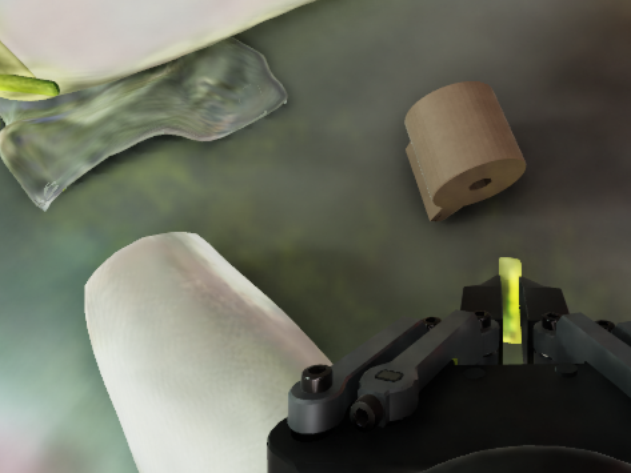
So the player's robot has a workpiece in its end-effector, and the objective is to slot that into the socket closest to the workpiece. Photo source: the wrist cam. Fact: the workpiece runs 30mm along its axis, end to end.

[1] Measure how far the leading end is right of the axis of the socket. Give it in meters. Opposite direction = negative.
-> 0.0000
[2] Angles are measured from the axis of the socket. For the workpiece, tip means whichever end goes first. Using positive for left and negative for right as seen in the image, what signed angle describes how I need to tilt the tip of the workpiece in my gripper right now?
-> 21.8°
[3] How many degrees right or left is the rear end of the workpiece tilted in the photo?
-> 21.8° left.
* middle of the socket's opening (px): (480, 184)
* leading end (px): (509, 257)
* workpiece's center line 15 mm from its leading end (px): (509, 299)
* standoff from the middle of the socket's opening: 0.0322 m
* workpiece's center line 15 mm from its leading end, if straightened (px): (524, 295)
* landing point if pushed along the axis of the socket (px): (479, 182)
